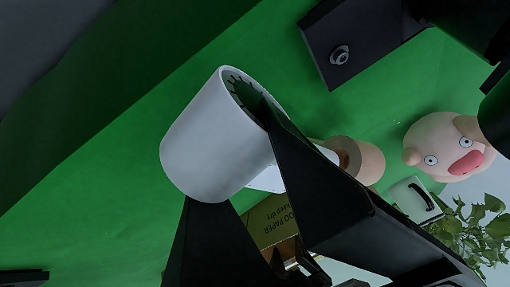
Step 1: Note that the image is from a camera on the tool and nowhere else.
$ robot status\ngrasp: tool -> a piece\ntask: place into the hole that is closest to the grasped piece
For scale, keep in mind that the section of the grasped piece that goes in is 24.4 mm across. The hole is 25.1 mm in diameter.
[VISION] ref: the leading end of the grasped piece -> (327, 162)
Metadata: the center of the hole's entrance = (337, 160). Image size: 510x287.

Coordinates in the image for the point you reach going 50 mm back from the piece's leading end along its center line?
(301, 155)

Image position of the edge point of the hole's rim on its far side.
(326, 158)

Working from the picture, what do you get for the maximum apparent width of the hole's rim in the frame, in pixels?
25 px

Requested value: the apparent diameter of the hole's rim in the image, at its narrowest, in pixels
23 px

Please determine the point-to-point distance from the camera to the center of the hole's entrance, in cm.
25.6 cm

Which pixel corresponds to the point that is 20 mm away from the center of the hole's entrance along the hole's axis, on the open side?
(325, 158)

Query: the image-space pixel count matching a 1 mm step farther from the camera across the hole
0.9

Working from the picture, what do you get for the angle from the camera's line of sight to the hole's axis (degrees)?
31°

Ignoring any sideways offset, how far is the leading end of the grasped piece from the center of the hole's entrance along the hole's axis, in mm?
15.8 mm

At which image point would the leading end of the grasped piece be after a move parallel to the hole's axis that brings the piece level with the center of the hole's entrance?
(336, 163)

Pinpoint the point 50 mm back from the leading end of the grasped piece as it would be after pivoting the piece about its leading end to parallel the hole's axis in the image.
(293, 158)

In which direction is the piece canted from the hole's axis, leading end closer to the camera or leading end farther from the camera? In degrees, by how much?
farther, 9°

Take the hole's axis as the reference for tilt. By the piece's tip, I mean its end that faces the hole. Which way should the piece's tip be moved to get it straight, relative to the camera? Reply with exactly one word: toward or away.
toward

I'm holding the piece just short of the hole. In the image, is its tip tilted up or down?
Down

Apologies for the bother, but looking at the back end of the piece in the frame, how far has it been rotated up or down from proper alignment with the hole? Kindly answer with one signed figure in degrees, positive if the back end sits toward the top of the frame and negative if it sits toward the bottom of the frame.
+4°
